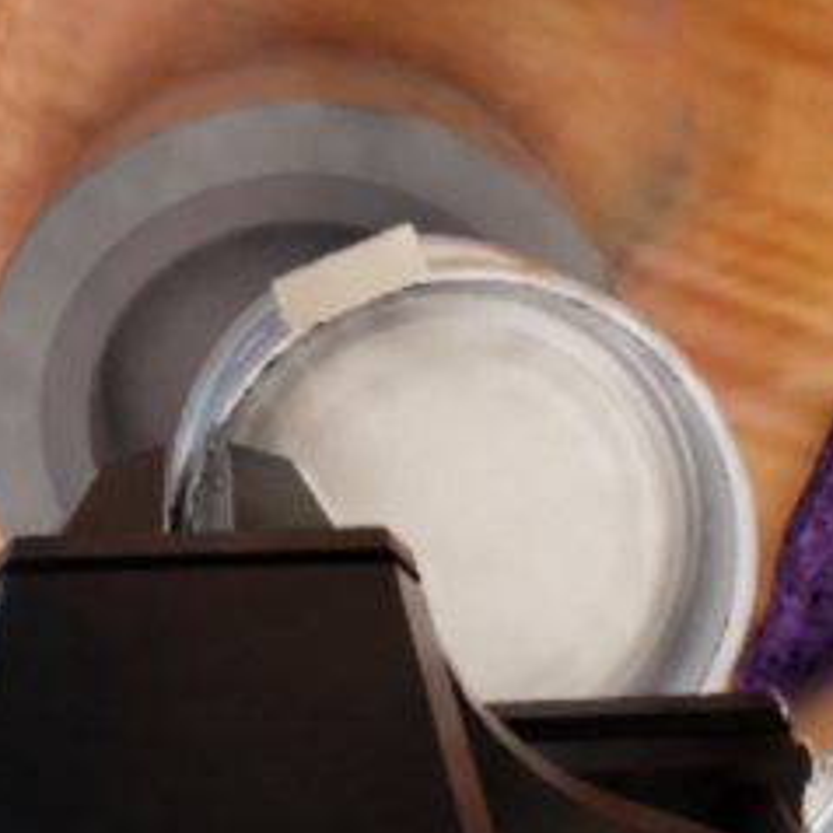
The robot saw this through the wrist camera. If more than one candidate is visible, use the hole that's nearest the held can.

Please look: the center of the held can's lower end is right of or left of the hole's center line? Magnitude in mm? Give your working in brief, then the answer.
Leading end at (423, 486), hole at (304, 426)
Gap along the axis ≈ 37.6 mm
Pushed straight in, it lands at (411, 367)
Its miss has a component of 108.2 px right
Scale that way ≈ 6.48 px/mm
Offset = 108.2 / 6.48 = 16.7 mm
Answer: Right, 16.7 mm
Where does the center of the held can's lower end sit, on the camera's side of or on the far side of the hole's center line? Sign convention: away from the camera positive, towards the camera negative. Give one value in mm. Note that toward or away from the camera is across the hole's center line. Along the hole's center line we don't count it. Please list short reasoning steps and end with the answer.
Leading end at (423, 486), hole at (304, 426)
Gap along the axis ≈ 37.6 mm
Pushed straight in, it lands at (411, 367)
Its miss has a component of 56.9 px towards the camera
Scale that way ≈ 5.94 px/mm
Offset = 56.9 / 5.94 = 9.6 mm
Answer: -9.6
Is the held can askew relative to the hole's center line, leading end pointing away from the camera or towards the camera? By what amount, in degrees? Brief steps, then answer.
Leading end at (423, 486)
30 mm back along its center line: (464, 553)
If it were straight, that would be at (436, 616)
The difference has a component of 57.4 px towards the camera
At about 7.93 px/mm, that's 57.4 / 7.93 = 7.2 mm
Its back end leans asin(7.2 / 30) = 14° that way, so its leading end points away from the camera
Answer: Away, 14°
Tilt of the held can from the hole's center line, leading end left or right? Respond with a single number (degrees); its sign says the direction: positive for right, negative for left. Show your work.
Leading end at (423, 486)
30 mm back along its center line: (464, 553)
If it were straight, that would be at (436, 616)
The difference has a component of 28.3 px right
At about 8.97 px/mm, that's 28.3 / 8.97 = 3.2 mm
Its back end leans asin(3.2 / 30) = 6° that way, so its leading end points left
Answer: -6
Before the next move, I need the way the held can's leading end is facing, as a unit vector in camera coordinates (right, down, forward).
[-0.08, -0.02, 1.00]
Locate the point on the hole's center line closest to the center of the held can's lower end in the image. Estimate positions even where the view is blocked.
(297, 553)
